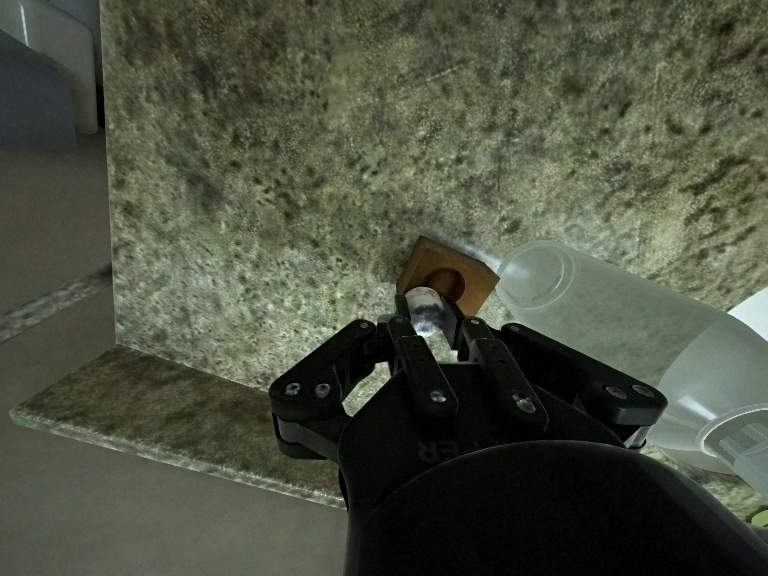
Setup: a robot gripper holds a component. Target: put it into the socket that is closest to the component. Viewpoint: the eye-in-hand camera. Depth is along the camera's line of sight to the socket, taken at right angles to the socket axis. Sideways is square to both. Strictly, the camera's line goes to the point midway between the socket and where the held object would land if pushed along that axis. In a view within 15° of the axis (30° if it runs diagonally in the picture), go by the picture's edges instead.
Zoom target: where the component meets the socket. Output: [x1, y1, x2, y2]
[380, 220, 540, 380]
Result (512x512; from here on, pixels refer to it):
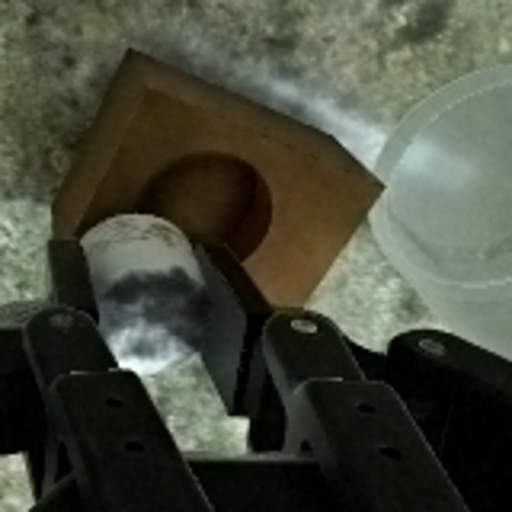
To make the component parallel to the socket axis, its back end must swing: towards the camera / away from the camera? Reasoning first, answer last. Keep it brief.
Leading end at (131, 268)
20 mm back along its center line: (145, 321)
If it were straight, that would be at (142, 315)
The difference has a component of 6.8 px away from the camera
At about 4.11 px/mm, that's 6.8 / 4.11 = 1.7 mm
Its back end leans asin(1.7 / 20) = 5° that way, so its leading end points towards the camera
Final answer: towards
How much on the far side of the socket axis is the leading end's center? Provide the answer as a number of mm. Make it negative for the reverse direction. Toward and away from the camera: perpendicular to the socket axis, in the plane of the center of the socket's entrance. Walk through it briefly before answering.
Leading end at (131, 268), socket at (202, 216)
Gap along the axis ≈ 3.6 mm
Pushed straight in, it lands at (129, 260)
Its miss has a component of 20.0 px away from the camera
Scale that way ≈ 3.83 px/mm
Offset = 20.0 / 3.83 = 5.2 mm
Final answer: 5.2
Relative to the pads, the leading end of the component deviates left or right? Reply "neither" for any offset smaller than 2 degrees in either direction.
neither
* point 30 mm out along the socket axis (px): (232, 283)
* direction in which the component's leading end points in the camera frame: [-0.01, -0.49, 0.87]
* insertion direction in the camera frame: [0.03, -0.43, 0.90]
